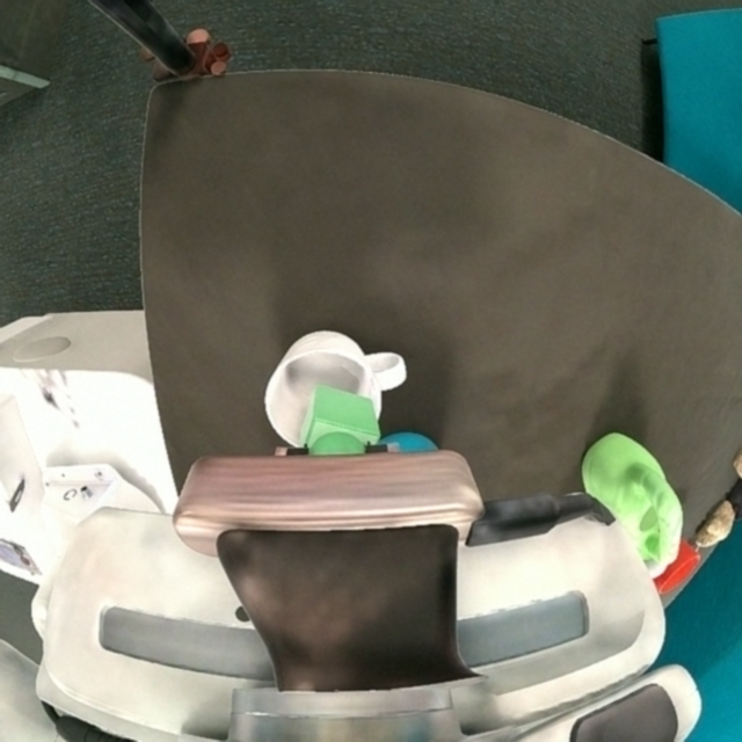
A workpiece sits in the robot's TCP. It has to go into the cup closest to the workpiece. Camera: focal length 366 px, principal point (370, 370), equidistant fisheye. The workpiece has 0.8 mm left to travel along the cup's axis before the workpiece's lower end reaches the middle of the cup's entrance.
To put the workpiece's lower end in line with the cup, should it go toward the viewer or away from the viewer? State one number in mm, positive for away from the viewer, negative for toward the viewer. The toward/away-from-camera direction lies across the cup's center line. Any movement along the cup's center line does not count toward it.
-6.0
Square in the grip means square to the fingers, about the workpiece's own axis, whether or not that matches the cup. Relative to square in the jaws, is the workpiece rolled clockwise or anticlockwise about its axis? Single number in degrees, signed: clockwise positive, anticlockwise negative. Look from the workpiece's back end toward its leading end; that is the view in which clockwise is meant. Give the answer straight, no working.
20
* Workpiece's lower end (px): (336, 415)
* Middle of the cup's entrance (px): (323, 405)
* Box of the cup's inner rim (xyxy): [269, 352, 378, 450]
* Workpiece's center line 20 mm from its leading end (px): (337, 436)
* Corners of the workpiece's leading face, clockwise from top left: (316, 382), (373, 398), (354, 445), (300, 432)
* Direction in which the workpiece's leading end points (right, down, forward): [-0.10, -0.40, 0.91]
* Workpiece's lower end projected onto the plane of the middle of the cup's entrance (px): (336, 415)
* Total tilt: 0 deg
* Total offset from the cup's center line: 9.0 mm
